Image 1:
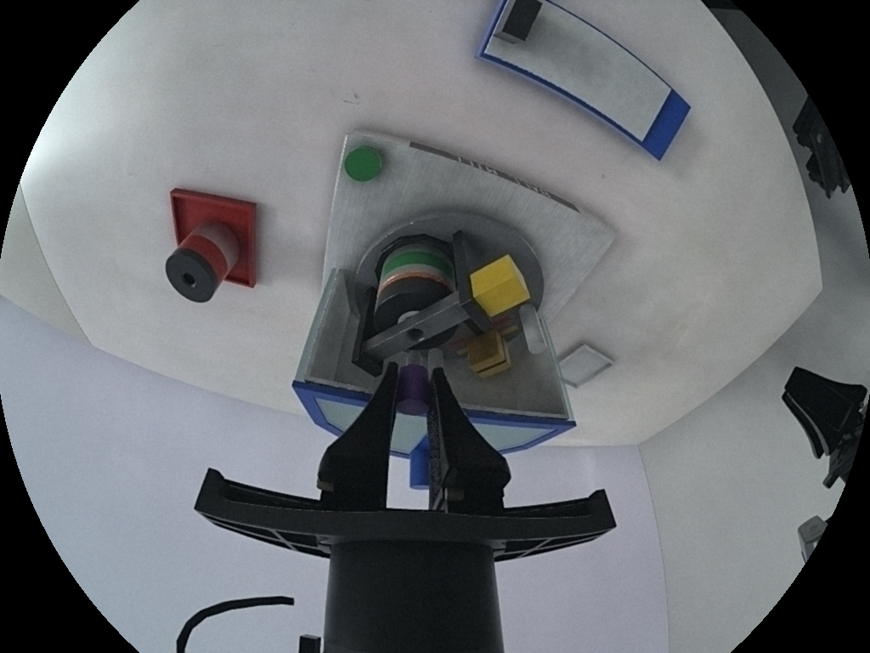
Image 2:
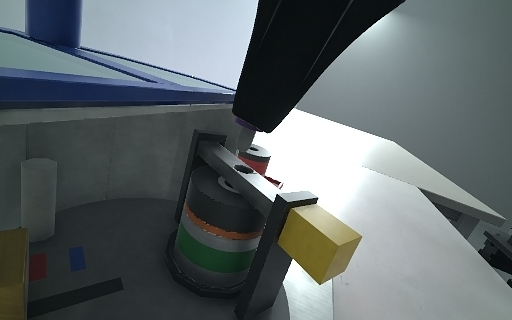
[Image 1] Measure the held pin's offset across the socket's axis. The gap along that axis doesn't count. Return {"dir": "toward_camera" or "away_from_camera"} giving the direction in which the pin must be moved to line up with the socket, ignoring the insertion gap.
{"dir": "toward_camera"}
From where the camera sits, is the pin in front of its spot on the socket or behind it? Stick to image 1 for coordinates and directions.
behind
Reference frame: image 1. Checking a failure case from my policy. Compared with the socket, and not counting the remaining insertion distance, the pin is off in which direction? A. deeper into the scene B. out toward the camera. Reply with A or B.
A
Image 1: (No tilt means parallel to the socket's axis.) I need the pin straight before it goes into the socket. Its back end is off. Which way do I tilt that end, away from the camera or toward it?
Away from the camera.
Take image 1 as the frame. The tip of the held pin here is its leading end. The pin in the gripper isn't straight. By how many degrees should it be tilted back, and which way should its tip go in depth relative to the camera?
3°, tip toward the camera
